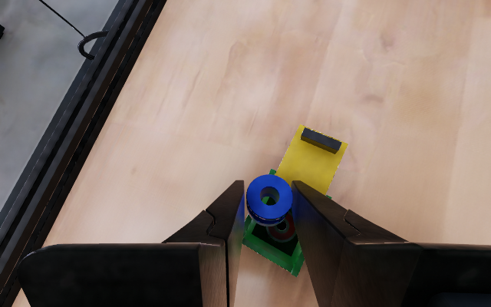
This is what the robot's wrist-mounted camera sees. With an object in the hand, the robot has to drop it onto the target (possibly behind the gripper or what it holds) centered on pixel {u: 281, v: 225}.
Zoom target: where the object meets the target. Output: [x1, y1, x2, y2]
[200, 140, 330, 270]
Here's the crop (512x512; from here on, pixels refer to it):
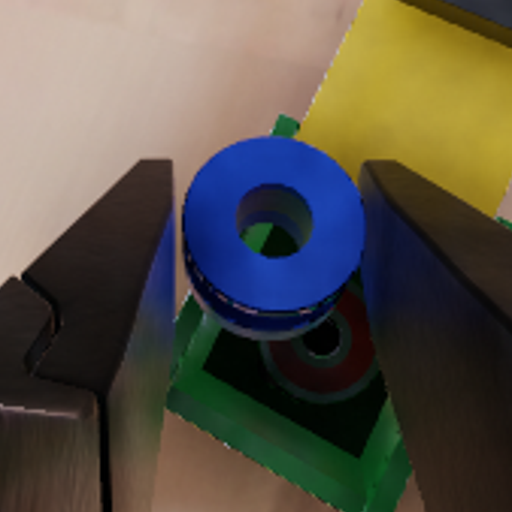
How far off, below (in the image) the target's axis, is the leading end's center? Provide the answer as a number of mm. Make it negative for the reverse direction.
-10.2
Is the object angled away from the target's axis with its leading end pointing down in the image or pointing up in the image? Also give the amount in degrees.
down, 13 degrees
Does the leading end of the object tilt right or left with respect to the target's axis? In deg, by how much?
left, 8 degrees
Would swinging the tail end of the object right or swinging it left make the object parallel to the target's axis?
left
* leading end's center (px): (265, 256)
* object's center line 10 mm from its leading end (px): (271, 231)
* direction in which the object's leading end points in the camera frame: [0.02, 0.49, 0.87]
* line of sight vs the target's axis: 2 degrees
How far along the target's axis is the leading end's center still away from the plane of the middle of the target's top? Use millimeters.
Hard to tell from nearly end-on: roughly 18 to 33 mm. A look from the side would help.
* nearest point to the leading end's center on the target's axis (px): (319, 345)
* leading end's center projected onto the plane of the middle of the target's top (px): (278, 266)
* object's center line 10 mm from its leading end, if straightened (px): (259, 252)
